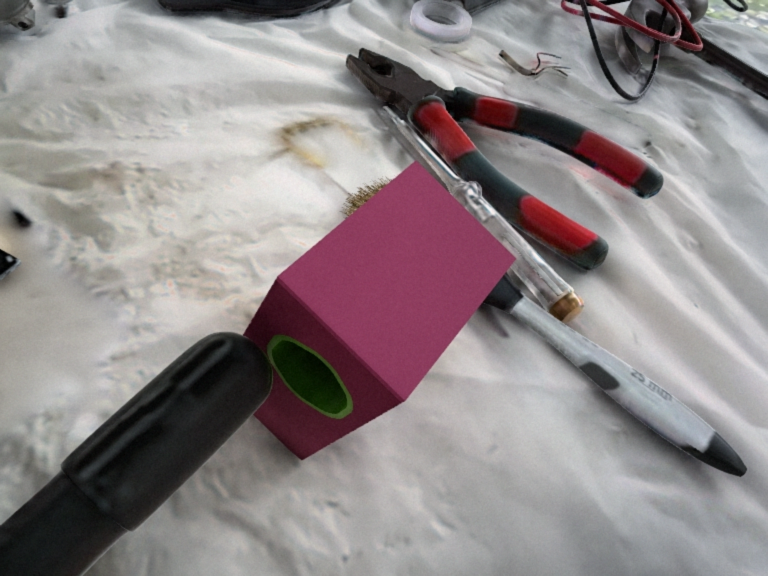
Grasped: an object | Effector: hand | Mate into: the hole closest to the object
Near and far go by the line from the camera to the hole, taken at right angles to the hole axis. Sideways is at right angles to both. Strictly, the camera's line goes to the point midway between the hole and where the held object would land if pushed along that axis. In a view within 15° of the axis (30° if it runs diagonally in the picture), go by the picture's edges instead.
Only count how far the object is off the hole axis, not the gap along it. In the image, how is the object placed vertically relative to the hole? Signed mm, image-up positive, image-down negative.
+13 mm
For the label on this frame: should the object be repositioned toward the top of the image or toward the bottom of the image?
Bottom
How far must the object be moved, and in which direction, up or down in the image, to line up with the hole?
13 mm down
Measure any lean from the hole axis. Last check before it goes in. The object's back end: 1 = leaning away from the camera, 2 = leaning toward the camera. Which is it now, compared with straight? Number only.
1
